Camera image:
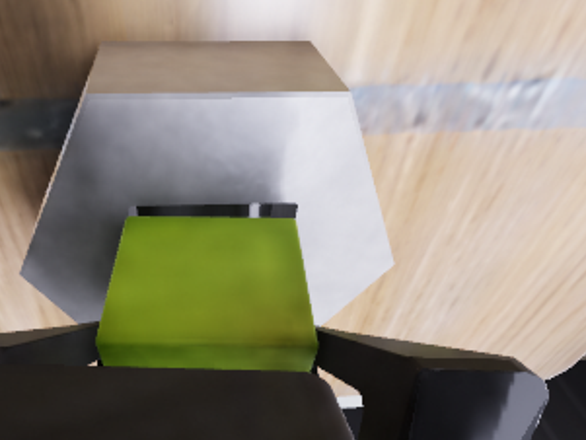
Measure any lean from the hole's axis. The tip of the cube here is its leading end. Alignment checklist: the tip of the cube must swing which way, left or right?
left

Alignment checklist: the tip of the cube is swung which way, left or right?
right

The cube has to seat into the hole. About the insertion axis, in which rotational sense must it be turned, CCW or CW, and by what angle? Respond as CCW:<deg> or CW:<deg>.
CW:2

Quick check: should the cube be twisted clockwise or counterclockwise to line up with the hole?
clockwise
